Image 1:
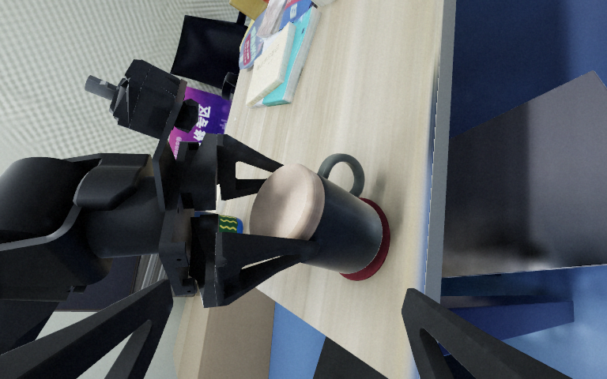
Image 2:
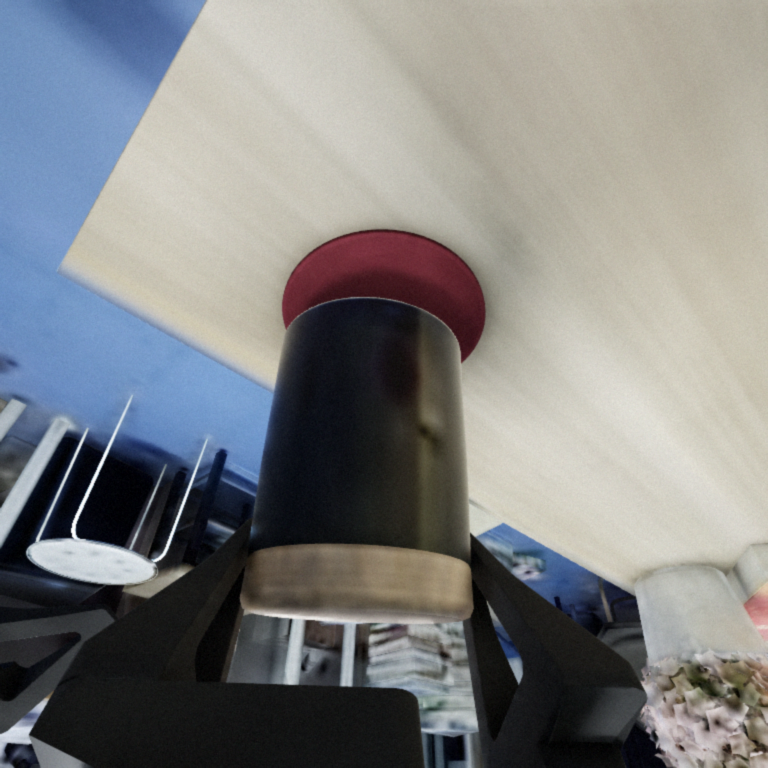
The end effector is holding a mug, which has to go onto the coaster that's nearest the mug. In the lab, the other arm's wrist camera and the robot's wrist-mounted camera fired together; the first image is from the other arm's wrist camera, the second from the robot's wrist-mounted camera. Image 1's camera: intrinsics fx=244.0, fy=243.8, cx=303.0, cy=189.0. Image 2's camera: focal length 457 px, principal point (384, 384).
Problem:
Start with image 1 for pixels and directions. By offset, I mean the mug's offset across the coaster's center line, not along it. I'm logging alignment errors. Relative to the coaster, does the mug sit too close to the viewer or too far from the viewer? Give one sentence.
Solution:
It sits too close to the viewer.
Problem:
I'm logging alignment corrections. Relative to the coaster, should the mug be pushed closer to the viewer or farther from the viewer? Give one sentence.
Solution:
It should be pushed farther from the viewer.
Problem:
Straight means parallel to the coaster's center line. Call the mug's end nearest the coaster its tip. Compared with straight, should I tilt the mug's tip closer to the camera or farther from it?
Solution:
Closer to the camera.
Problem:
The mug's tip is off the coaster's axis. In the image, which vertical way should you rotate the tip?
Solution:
Up
